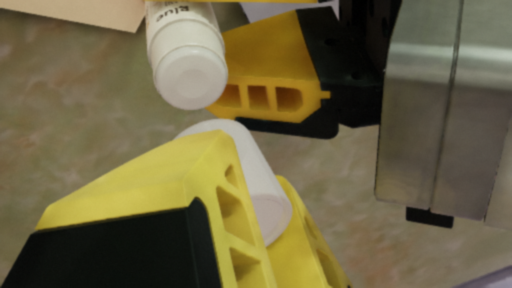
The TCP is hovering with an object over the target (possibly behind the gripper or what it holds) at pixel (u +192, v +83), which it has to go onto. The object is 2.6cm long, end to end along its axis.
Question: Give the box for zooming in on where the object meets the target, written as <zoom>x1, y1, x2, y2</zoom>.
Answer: <zoom>80, 0, 290, 210</zoom>
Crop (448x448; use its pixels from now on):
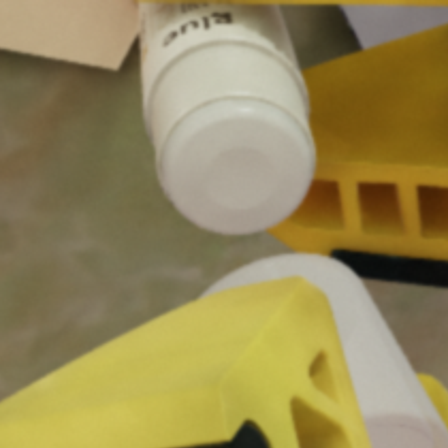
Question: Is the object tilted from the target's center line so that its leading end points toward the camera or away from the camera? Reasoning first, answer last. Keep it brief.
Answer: Leading end at (273, 329)
10 mm back along its center line: (299, 386)
If it were straight, that would be at (282, 382)
The difference has a component of 8.4 px away from the camera
At about 6.1 px/mm, that's 8.4 / 6.1 = 1.4 mm
Its rear end leans asin(1.4 / 10) = 8° that way, so its leading end points toward the camera
Answer: toward
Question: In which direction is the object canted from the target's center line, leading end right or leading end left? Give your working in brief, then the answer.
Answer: Leading end at (273, 329)
10 mm back along its center line: (299, 386)
If it were straight, that would be at (282, 382)
The difference has a component of 16.1 px right
At about 8.4 px/mm, that's 16.1 / 8.4 = 1.9 mm
Its rear end leans asin(1.9 / 10) = 11° that way, so its leading end points left
Answer: left
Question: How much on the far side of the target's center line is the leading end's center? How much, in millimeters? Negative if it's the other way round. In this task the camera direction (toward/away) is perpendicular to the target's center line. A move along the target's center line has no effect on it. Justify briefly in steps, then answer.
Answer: Leading end at (273, 329), target at (239, 178)
Gap along the axis ≈ 22.3 mm
Pushed straight on, it lands at (256, 231)
Its miss has a component of 54.6 px away from the camera
Scale that way ≈ 6.01 px/mm
Offset = 54.6 / 6.01 = 9.1 mm
Answer: 9.1
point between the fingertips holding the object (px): (330, 344)
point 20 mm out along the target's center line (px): (253, 262)
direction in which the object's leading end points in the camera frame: [-0.38, -0.67, 0.63]
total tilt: 14 degrees
